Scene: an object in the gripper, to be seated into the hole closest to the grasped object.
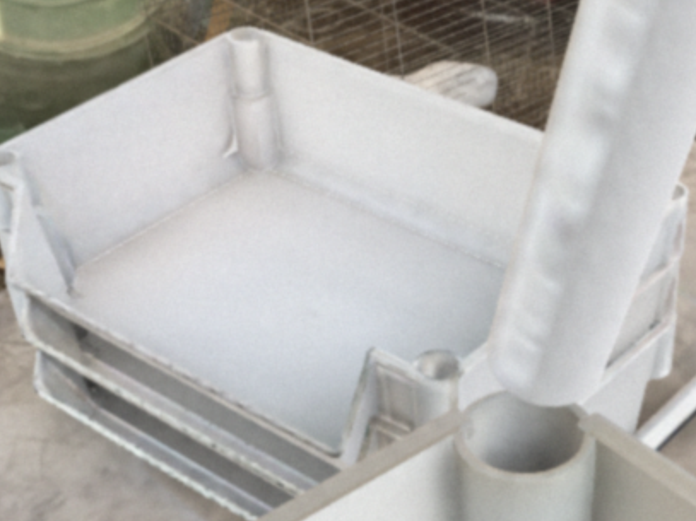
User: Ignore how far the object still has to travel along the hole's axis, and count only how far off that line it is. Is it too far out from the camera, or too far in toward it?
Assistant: Too far in toward the camera, 1.8 mm.

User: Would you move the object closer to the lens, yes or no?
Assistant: No

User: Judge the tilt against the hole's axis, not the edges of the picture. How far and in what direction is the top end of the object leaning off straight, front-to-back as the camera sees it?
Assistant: 15° toward the camera
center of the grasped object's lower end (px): (544, 359)
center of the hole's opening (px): (524, 432)
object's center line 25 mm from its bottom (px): (590, 217)
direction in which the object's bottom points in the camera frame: [-0.16, 0.58, 0.80]
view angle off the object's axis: 39 degrees
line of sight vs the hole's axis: 49 degrees
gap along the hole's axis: 13.2 mm
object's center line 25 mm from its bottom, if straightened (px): (547, 177)
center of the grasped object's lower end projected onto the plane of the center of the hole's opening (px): (542, 442)
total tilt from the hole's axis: 18 degrees
